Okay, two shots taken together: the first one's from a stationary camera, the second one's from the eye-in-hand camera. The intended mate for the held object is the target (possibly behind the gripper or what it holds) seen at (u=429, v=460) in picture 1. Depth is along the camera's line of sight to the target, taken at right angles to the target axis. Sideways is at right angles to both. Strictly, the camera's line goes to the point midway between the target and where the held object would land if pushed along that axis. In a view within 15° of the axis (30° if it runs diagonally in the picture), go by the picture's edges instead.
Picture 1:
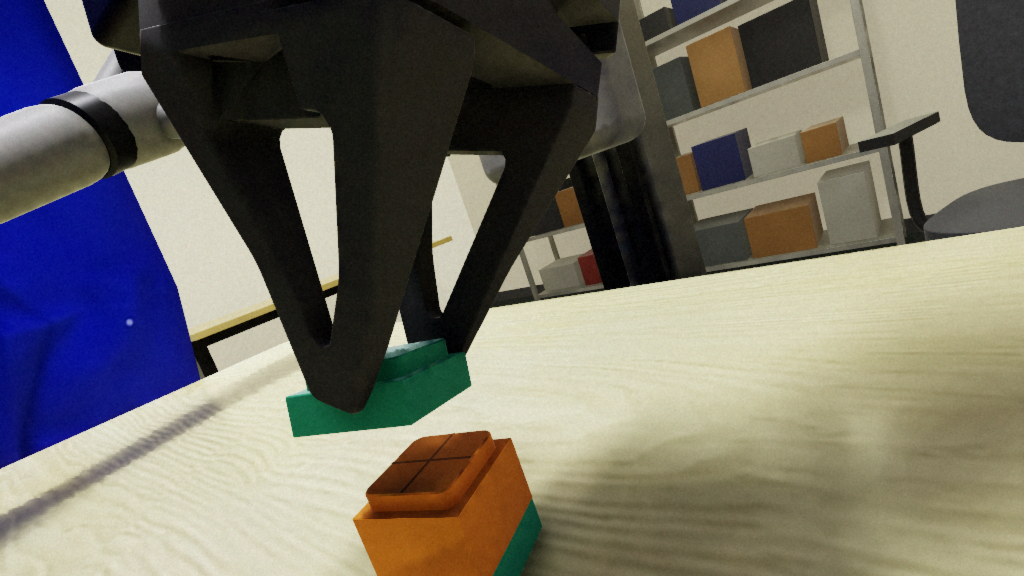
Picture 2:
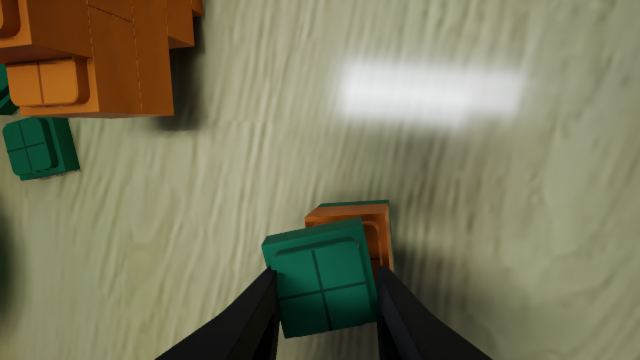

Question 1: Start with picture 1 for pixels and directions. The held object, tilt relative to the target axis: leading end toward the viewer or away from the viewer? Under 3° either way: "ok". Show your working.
Leading end at (389,409)
10 mm back along its center line: (381,370)
If it were straight, that would be at (374,373)
The difference has a component of 1.1 px away from the viewer
At about 0.94 px/mm, that's 1.1 / 0.94 = 1.2 mm
Its rear end leans asin(1.2 / 10) = 7° that way, so its leading end points toward the viewer
Final answer: Toward

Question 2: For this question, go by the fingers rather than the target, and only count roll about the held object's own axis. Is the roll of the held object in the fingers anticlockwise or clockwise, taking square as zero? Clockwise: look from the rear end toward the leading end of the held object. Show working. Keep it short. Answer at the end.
Across its leading end, its midline runs from (338,415) to (445,402)
Square in the fingers, that would run from (347,411) to (437,407)
So it's rolled about 12° anticlockwise
Final answer: Anticlockwise

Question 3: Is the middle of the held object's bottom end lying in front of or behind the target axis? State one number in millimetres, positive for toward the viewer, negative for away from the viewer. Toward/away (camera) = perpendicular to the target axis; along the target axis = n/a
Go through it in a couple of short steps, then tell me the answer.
Picture 1: leading end at (389,409), target at (429,460)
Picture 2: leading end at (323,271), target at (345,259)
Let g be the gap along the axis, d the offset away from picture 1's camera, and s the offset to the right in picture 1
s ≈ -4.5 mm
In picture 1 it looks 15.2 mm out along the axis: 0.91 g + 0.41 d + 0.01 s = 15.2
In picture 2 it looks 6.8 mm out along the axis: 0.37 g - 0.89 d + 0.26 s = 6.8
Solving: g = 17.5 mm, d = -1.7 mm
Final answer: 1.7

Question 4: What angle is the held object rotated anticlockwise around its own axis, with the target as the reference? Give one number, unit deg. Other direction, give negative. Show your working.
Across its leading end, its midline runs from (338,415) to (445,402)
Matched to the target, that would run from (342,413) to (441,405)
So it's rolled about 6° anticlockwise
Final answer: 6

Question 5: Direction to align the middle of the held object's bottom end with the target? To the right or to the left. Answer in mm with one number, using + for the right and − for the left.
4.5

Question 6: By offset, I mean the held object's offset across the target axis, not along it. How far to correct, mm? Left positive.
-4.5 mm

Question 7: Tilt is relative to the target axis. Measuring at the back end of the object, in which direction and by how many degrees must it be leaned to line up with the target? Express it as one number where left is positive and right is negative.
+10°

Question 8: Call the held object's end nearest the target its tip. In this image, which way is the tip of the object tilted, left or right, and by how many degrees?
Left, 10 degrees
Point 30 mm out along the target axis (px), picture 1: (387,355)
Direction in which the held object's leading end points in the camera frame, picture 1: [0.20, 0.98, 0.01]
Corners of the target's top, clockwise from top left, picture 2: (307,226), (378,223), (384,293), (314,293)
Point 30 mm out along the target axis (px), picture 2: (328,293)
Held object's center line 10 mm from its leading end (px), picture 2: (322,284)
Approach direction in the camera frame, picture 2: [0.23, -0.13, 0.96]
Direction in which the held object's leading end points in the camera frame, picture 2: [0.03, -0.16, 0.99]
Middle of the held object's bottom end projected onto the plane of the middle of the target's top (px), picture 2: (333,254)
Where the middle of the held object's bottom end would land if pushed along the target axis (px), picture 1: (414,470)
